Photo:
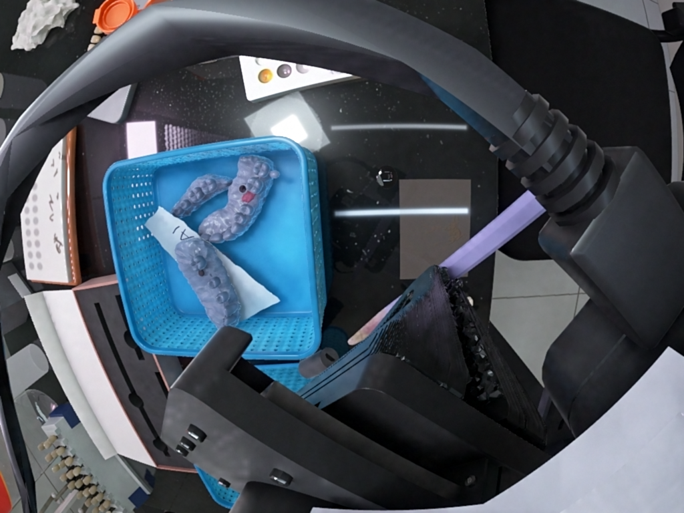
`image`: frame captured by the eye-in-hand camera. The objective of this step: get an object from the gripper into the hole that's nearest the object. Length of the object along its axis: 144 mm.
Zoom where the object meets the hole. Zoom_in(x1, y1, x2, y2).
zoom_in(290, 310, 390, 410)
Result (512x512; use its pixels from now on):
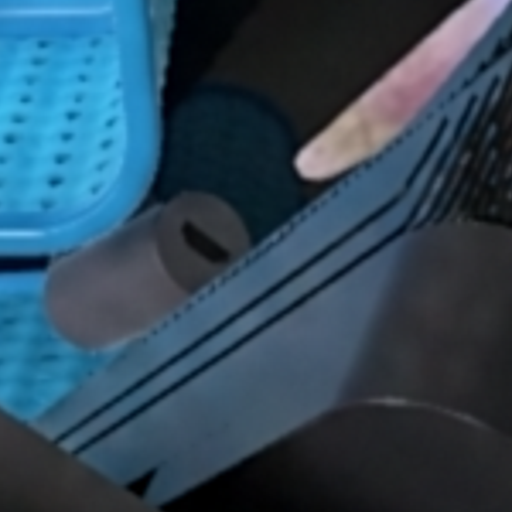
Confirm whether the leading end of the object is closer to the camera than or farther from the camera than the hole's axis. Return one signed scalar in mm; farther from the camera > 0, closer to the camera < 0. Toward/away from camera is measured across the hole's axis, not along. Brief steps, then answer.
Leading end at (304, 172), hole at (204, 245)
Gap along the axis ≈ 22.8 mm
Pushed straight in, it lands at (200, 227)
Its miss has a component of 5.0 px farther from the camera
Scale that way ≈ 6.42 px/mm
Offset = 5.0 / 6.42 = 0.8 mm
So: 0.8
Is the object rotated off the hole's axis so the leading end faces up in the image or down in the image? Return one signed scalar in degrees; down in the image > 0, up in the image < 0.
3
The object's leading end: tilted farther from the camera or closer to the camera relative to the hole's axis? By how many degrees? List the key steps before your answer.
If it were straight, the object would be seen about 40° from end-on
It's seen about 33° from end-on
Its back end leans 40 - 33 = 7° closer to the camera, so its leading end points farther from the camera
So: farther, 7 degrees
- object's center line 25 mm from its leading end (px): (413, 97)
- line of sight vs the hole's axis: 36 degrees
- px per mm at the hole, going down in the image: 7.9
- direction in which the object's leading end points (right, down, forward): [-0.44, 0.51, 0.74]
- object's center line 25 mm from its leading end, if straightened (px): (439, 99)
